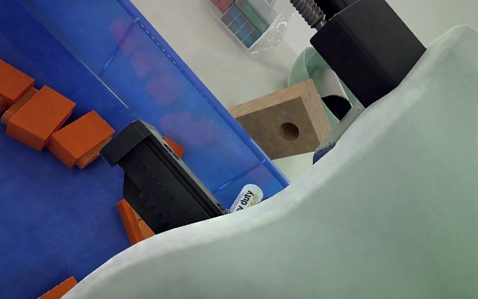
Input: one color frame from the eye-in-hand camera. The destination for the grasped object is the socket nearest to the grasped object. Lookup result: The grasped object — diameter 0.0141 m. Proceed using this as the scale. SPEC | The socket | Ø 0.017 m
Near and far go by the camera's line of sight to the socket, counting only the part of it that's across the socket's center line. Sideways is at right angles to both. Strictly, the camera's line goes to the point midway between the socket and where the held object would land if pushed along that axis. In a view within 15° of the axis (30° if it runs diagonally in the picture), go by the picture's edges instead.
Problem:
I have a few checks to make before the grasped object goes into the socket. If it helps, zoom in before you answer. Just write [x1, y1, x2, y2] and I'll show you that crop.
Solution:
[200, 100, 340, 240]
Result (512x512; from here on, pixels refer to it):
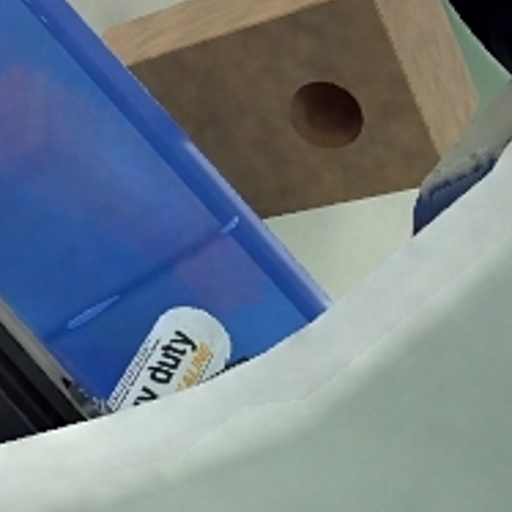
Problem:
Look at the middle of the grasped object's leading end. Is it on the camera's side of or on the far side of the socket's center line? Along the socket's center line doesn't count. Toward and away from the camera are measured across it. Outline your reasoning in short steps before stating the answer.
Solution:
Leading end at (194, 338), socket at (325, 115)
Gap along the axis ≈ 70.2 mm
Pushed straight in, it lands at (308, 142)
Its miss has a component of 31.1 px away from the camera
Scale that way ≈ 3.74 px/mm
Offset = 31.1 / 3.74 = 8.3 mm
=> Far side
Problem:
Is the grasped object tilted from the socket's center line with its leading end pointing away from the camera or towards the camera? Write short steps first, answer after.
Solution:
If it were straight, the grasped object would be seen about 47° from end-on
It's seen about 42° from end-on
Its back end leans 47 - 42 = 5° towards the camera, so its leading end points away from the camera
=> Away
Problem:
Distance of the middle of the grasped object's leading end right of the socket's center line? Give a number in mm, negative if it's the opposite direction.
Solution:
-0.3
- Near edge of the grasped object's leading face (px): (209, 311)
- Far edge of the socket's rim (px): (309, 143)
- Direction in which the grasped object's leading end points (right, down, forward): [0.37, -0.47, 0.80]
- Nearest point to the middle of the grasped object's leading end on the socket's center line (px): (212, 310)
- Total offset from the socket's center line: 8.3 mm
